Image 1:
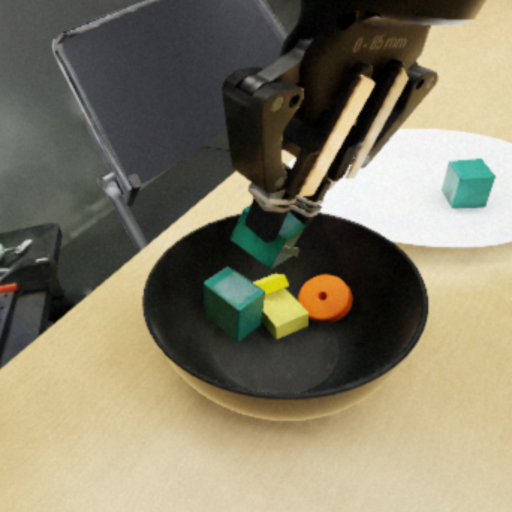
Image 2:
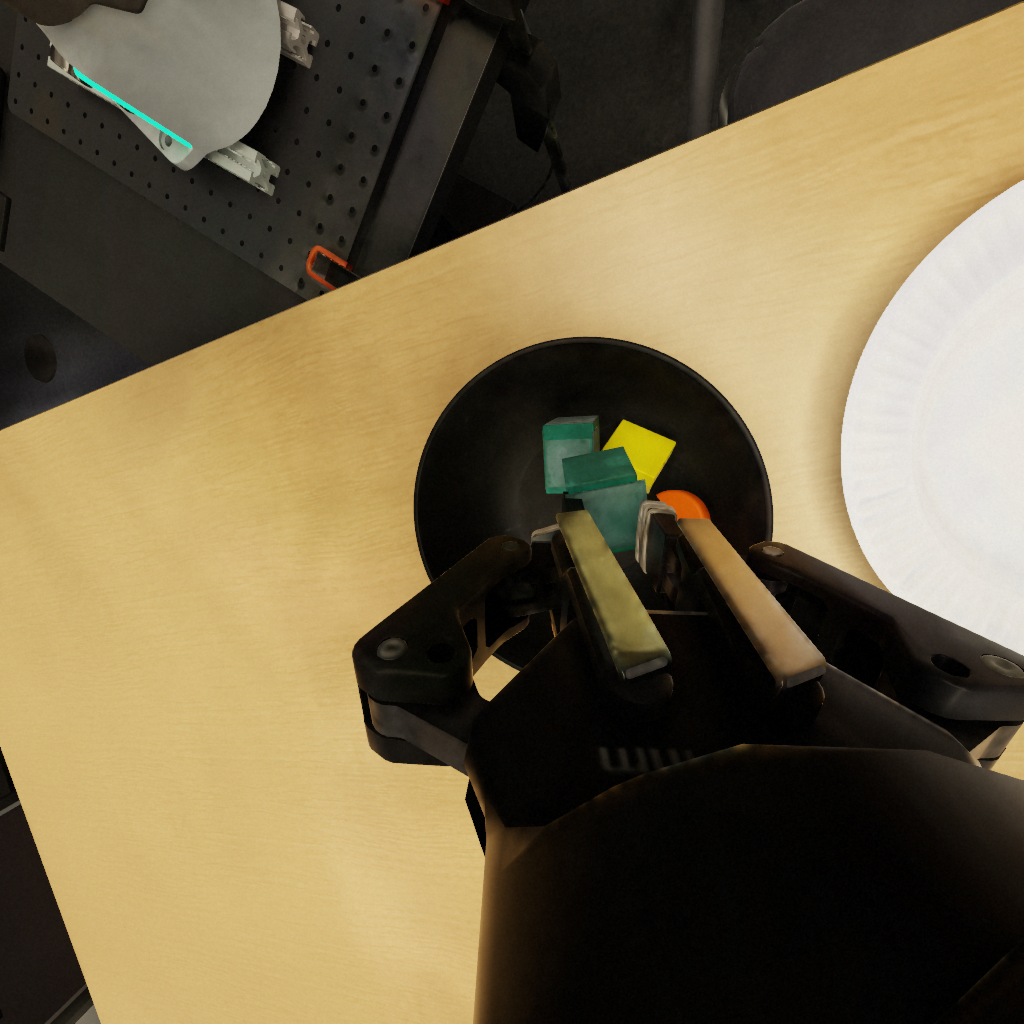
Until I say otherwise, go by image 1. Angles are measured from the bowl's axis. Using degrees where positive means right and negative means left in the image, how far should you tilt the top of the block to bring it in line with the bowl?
-23.9°
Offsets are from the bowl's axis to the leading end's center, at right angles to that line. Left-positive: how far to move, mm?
-4 mm
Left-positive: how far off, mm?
4 mm
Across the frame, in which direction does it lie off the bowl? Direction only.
left
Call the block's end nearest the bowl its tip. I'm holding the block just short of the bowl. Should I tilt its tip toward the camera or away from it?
Toward the camera.
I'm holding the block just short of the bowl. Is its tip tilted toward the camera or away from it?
Away from the camera.
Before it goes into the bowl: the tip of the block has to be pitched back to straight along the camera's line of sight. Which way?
Toward the lens
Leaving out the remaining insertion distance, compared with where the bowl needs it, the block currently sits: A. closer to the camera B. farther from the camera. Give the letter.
B
